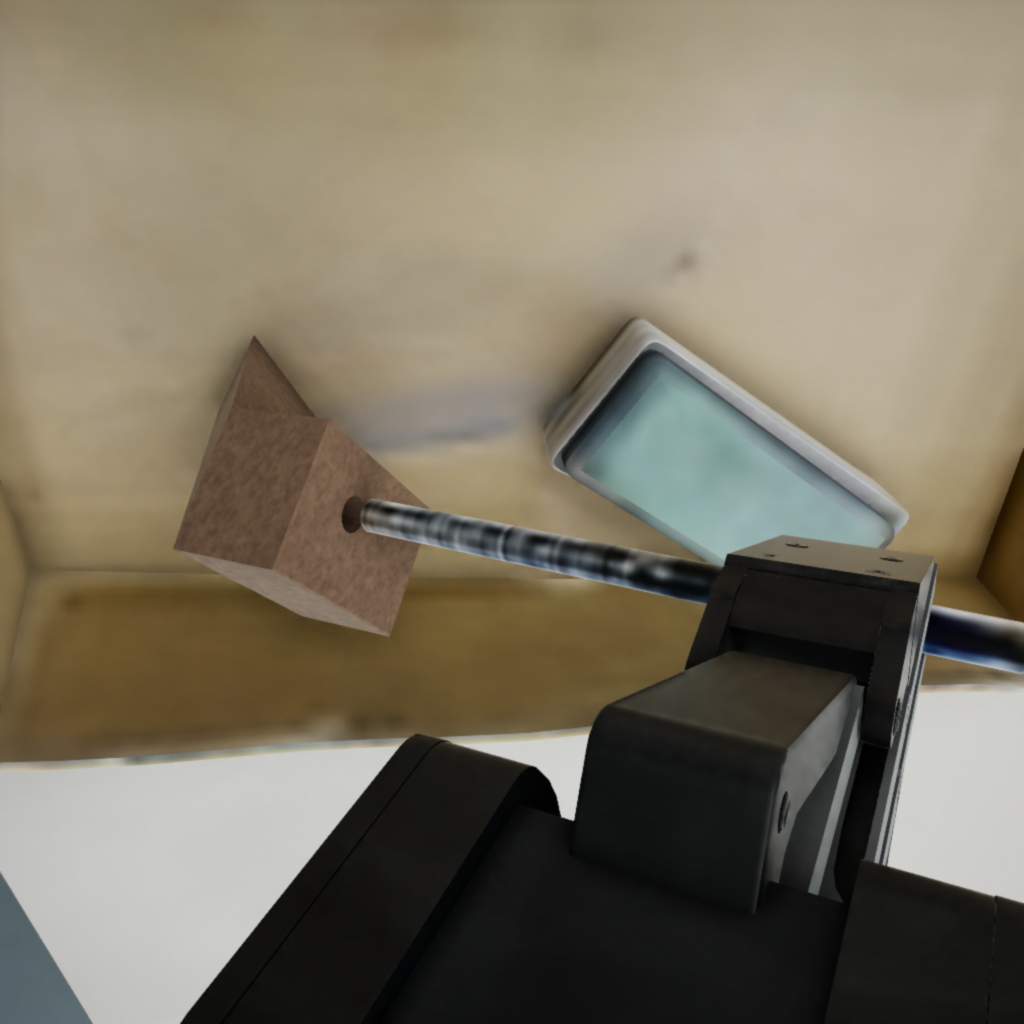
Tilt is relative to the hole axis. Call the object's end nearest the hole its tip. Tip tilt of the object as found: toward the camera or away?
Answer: As found, the tip is tilted 3.9° away from the camera.
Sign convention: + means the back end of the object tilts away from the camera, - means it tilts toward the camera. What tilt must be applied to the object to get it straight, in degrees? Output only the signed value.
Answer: +3.9
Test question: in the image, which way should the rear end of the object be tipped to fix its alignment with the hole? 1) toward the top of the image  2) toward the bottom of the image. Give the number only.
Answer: 1
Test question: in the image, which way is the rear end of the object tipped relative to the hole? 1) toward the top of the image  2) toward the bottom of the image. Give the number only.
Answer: 2
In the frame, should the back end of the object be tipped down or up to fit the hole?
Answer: up
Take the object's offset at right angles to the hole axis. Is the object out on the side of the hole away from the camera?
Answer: Yes
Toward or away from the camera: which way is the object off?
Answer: Away from the camera
